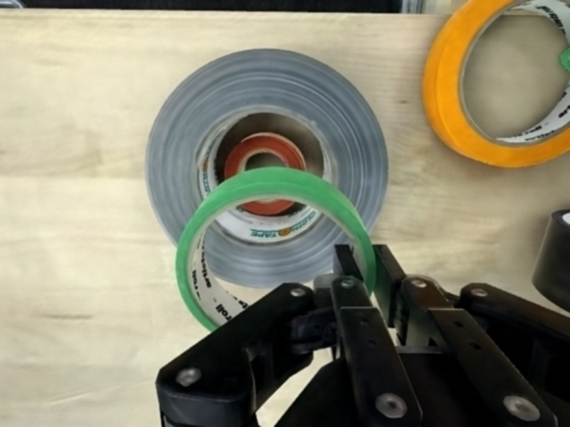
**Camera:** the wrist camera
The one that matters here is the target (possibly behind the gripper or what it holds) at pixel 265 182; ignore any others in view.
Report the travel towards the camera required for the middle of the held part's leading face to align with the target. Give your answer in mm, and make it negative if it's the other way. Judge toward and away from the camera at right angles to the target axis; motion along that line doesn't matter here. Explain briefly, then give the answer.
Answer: Leading end at (277, 250), target at (265, 182)
Gap along the axis ≈ 29.1 mm
Pushed straight on, it lands at (279, 230)
Its miss has a component of 43.6 px farther from the camera
Scale that way ≈ 1.63 px/mm
Offset = 43.6 / 1.63 = 26.7 mm
Answer: 26.7
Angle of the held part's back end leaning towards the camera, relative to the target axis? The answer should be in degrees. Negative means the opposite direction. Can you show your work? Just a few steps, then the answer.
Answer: If it were straight, the held part would be seen about 25° from end-on
It's seen about 29° from end-on
Its back end leans 29 - 25 = 4° farther from the camera, so its leading end points closer to the camera
Answer: -4
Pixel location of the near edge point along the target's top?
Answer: (292, 50)
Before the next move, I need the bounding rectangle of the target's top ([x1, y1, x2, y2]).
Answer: [145, 48, 388, 288]
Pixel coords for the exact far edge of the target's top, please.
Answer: (243, 287)
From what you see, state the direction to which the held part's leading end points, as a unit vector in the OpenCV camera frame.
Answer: [0.03, -0.39, 0.92]
